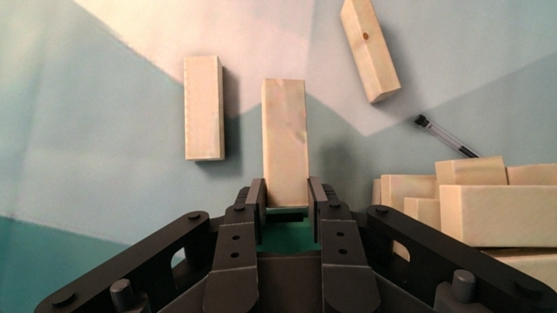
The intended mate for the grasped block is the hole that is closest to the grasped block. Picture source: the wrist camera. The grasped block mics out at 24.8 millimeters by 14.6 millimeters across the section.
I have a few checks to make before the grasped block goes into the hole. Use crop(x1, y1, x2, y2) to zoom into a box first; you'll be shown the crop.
crop(180, 40, 400, 260)
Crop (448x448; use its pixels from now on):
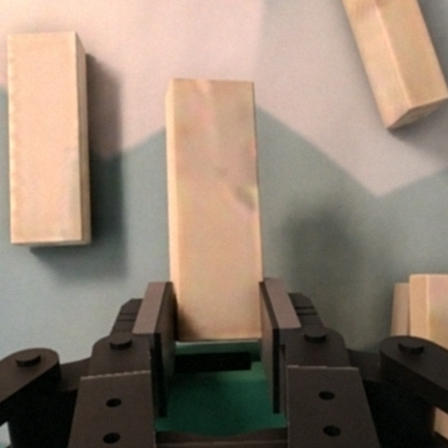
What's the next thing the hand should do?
Tilt the grasped block's rear end 14 deg towards the camera, pivoting on its leading end. Twist it 11 deg clockwise, as seen from its rear end. Move the grasped block 3.6 mm left. Then slide it straight in.
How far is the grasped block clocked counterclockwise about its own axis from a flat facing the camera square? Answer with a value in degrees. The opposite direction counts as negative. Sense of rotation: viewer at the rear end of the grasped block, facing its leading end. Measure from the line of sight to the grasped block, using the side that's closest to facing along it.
11
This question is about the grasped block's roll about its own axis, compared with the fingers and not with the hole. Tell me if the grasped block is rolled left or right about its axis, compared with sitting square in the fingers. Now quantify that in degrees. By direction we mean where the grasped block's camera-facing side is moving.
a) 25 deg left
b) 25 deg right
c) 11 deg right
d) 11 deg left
c
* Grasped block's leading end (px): (218, 339)
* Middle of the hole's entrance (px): (206, 362)
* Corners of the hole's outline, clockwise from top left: (163, 355), (249, 351), (254, 370), (159, 374)
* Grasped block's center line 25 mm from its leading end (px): (214, 252)
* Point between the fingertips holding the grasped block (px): (216, 319)
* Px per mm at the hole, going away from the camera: 1.2
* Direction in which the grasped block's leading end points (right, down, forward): [0.04, 0.99, -0.13]
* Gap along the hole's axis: 6.3 mm
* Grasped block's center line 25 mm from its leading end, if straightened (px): (214, 253)
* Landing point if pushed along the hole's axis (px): (219, 361)
